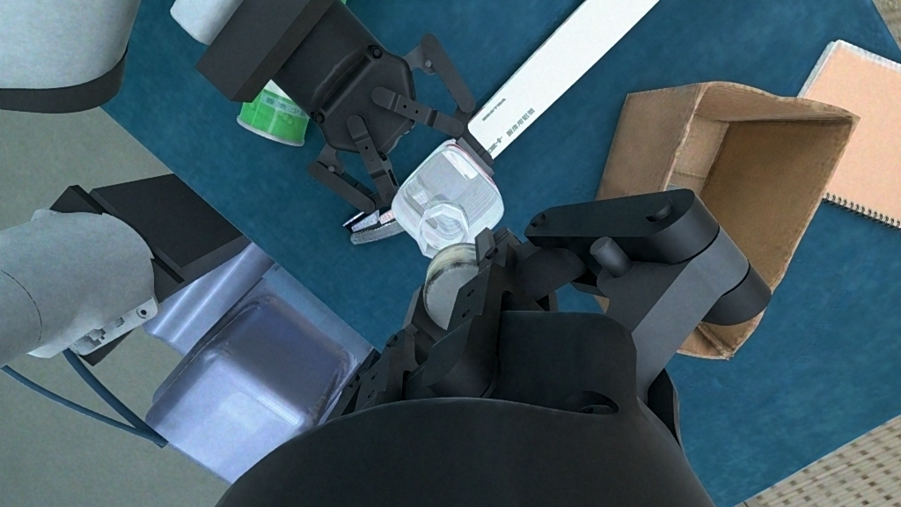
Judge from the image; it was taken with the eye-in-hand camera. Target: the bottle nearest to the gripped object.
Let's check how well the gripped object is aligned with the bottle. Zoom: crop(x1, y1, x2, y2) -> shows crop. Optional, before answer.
crop(380, 170, 540, 330)
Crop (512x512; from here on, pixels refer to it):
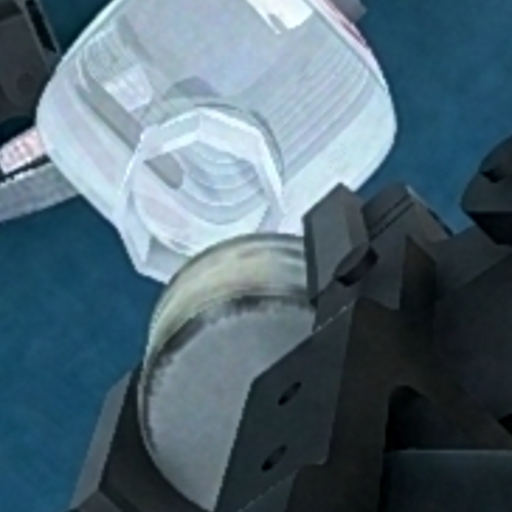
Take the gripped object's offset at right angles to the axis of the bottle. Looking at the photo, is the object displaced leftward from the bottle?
No
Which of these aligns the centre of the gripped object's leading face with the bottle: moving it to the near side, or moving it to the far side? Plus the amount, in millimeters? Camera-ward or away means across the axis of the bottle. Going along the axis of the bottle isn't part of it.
near side, 9.4 mm
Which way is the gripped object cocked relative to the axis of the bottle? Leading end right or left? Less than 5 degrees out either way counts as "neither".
neither
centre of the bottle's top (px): [197, 214]
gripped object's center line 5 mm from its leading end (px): [268, 360]
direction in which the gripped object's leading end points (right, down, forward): [0.03, -0.33, 0.94]
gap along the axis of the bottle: 28.7 mm
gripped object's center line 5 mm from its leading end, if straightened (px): [268, 360]
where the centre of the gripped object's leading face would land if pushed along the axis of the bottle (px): [266, 276]
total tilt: 0.9 degrees
